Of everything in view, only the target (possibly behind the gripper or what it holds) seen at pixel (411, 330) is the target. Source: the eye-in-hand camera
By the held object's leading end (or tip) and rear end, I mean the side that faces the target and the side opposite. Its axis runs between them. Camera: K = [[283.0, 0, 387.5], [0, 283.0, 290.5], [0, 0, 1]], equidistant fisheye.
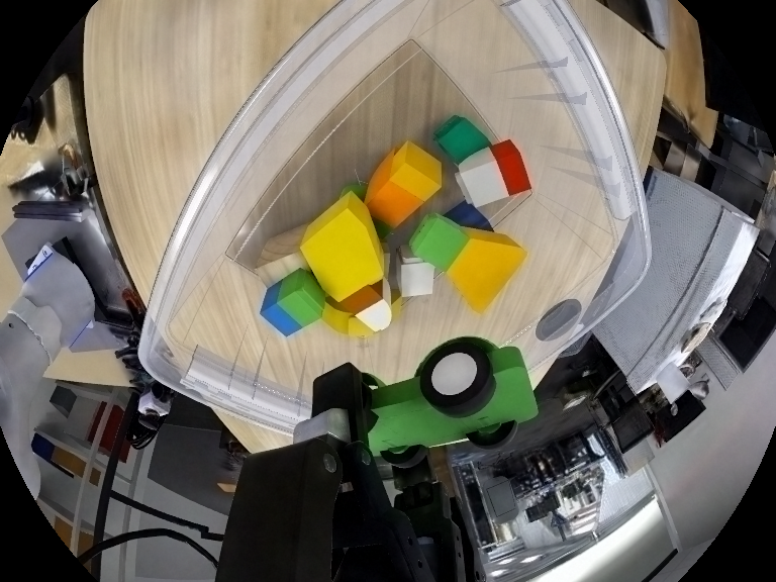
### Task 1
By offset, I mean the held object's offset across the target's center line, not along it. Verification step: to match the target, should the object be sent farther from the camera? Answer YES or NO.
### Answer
NO
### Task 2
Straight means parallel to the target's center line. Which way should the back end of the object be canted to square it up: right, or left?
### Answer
It should be canted right.
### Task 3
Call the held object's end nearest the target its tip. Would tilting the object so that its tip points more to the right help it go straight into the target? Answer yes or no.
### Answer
no
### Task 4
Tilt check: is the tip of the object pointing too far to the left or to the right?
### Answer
right
